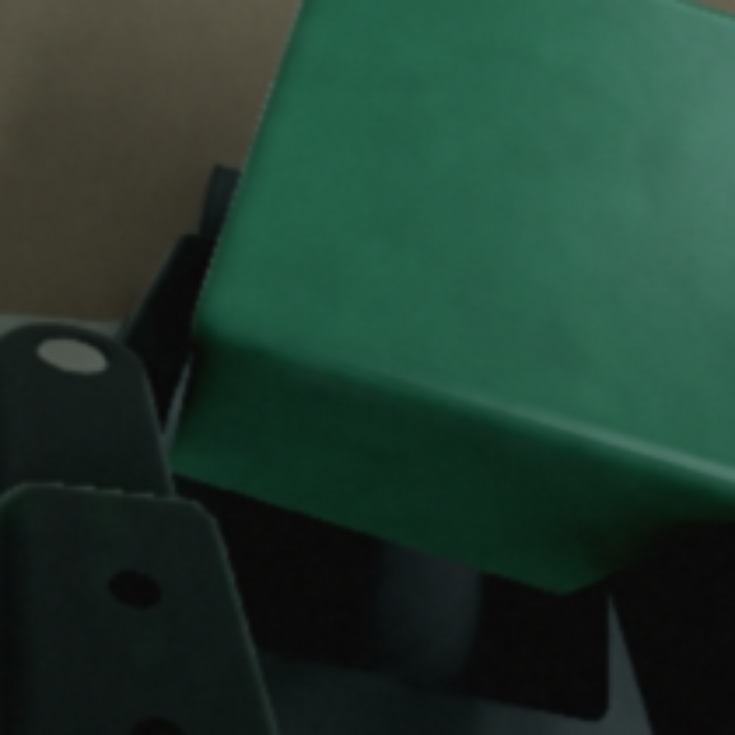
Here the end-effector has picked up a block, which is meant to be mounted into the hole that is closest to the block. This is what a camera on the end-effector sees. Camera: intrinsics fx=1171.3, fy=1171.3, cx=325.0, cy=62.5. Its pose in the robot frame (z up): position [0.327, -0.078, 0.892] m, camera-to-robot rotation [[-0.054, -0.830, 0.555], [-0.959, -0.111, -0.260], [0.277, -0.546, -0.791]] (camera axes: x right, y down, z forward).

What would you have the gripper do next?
Tilt the block's back end 6.1° right and 2.3° toward the top of the picture, pivoting on its leading end. Roll it 5.3° counterclockwise, as seen from its back end. Shift the block 5.9 mm right and 12.7 mm toward the bottom of the picture. Then slide it straight in.

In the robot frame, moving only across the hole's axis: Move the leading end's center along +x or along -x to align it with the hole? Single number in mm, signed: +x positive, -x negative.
-13.0

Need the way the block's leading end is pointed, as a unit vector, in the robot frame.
[0.03, -0.11, -0.99]

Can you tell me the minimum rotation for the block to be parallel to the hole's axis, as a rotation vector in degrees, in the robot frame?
[6, 2, 0]

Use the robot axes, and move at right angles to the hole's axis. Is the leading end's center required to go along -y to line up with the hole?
Yes

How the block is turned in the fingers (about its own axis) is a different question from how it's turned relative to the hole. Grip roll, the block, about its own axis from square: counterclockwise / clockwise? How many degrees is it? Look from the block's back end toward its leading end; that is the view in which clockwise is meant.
Counterclockwise, 0.3°

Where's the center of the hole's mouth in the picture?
(429, 464)

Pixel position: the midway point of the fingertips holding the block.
(419, 378)

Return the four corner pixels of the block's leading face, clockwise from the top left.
(275, 117), (615, 225), (567, 600), (157, 471)

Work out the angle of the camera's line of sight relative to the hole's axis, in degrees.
26.0°

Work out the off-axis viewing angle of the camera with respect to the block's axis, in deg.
23.6°

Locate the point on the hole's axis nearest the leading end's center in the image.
(458, 441)

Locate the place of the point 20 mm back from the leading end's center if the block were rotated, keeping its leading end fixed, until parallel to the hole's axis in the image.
(466, 273)

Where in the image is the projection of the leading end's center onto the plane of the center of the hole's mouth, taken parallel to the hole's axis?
(382, 364)
